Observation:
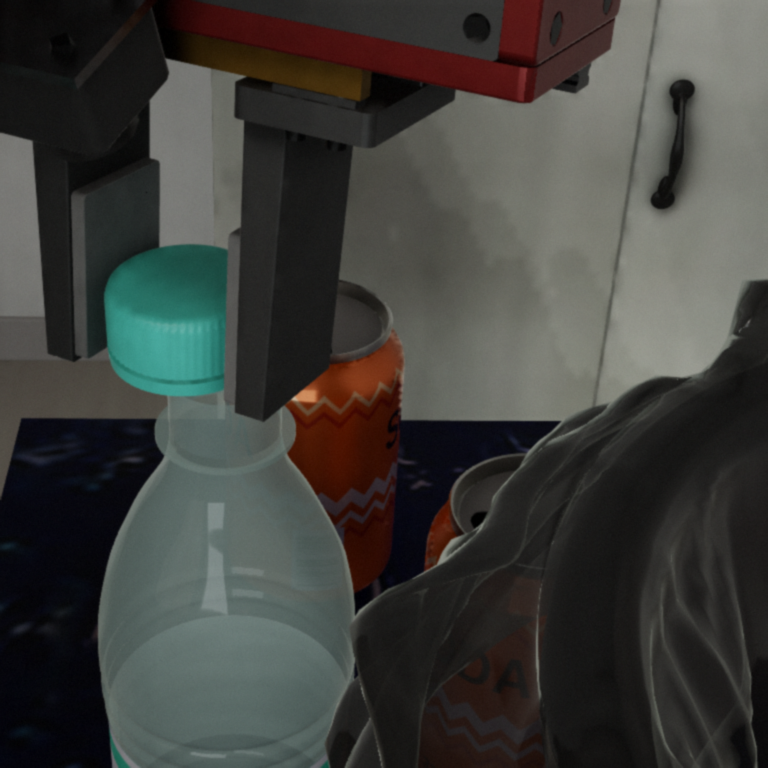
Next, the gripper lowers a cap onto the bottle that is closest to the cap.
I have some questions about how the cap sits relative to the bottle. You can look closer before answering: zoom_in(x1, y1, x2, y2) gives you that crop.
zoom_in(0, 250, 460, 710)
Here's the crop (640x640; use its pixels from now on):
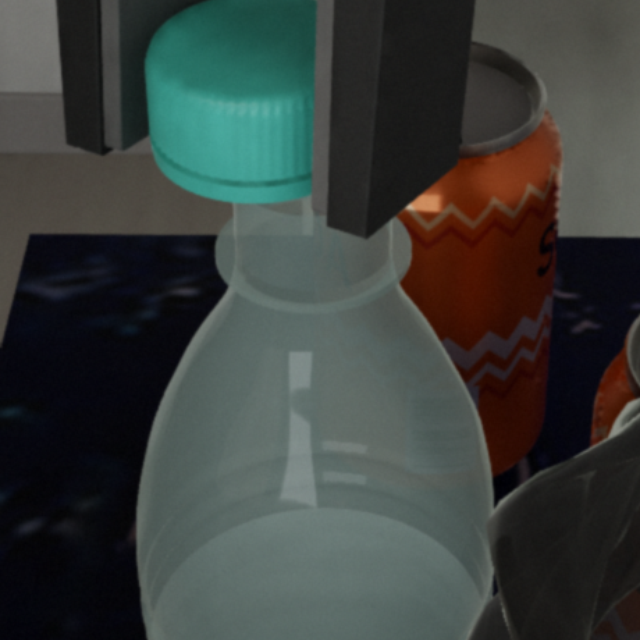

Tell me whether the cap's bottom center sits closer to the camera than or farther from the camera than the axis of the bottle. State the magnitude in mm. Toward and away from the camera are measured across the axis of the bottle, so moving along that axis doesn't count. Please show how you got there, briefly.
Bottom at (263, 138), bottle at (313, 243)
Gap along the axis ≈ 28.2 mm
Pushed straight on, it lands at (268, 287)
Its miss has a component of 42.5 px closer to the camera
Scale that way ≈ 3.69 px/mm
Offset = 42.5 / 3.69 = 11.5 mm
Final answer: 11.5 mm closer

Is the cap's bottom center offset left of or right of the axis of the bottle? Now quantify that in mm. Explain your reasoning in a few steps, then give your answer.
Bottom at (263, 138), bottle at (313, 243)
Gap along the axis ≈ 28.2 mm
Pushed straight on, it lands at (268, 287)
Its miss has a component of 46.3 px left
Scale that way ≈ 6.25 px/mm
Offset = 46.3 / 6.25 = 7.4 mm
Final answer: 7.4 mm left

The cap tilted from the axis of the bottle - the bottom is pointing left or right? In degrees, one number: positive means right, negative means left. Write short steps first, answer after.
Bottom at (263, 138)
10 mm back along its center line: (259, 82)
If it were straight, that would be at (262, 81)
The difference has a component of 2.8 px left
At about 6.82 px/mm, that's 2.8 / 6.82 = 0.4 mm
Its top leans asin(0.4 / 10) = 2° that way, so its bottom points right
Final answer: 2

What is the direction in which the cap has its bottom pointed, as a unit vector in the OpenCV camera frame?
[-0.01, 0.81, 0.59]

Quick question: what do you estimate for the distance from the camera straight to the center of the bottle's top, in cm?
33.0 cm

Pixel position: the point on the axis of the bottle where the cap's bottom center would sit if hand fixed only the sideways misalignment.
(311, 97)

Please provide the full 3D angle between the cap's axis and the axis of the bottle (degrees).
3
